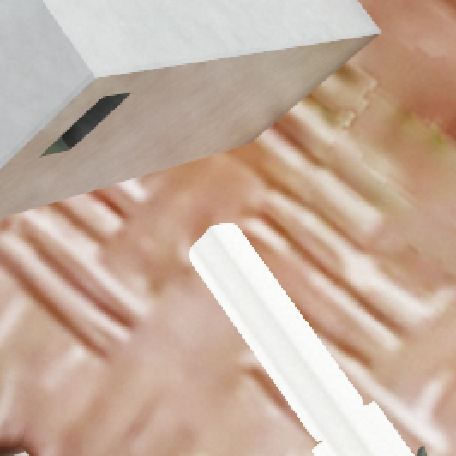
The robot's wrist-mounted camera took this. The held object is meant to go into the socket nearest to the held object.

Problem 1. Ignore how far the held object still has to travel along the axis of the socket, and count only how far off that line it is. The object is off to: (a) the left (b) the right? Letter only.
b
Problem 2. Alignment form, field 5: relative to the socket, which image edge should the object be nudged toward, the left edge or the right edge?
Left edge
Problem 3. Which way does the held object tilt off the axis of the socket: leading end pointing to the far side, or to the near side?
far side
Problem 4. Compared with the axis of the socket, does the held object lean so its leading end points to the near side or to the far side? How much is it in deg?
far side, 10 degrees
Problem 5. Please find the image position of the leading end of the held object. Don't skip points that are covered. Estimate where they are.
(208, 236)
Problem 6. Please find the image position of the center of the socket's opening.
(86, 124)
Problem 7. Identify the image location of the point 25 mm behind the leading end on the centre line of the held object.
(349, 434)
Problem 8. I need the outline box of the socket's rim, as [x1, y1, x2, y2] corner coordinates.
[38, 91, 133, 157]
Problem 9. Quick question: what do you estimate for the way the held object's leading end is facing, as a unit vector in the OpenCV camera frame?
[-0.56, -0.74, 0.37]
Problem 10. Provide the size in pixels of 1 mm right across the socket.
9.3
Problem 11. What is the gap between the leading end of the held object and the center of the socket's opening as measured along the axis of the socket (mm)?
18 mm
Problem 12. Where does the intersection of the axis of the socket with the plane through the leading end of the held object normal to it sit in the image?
(176, 258)
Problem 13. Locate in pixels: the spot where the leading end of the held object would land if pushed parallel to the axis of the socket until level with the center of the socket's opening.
(116, 103)
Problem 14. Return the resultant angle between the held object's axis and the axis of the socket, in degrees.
10 degrees
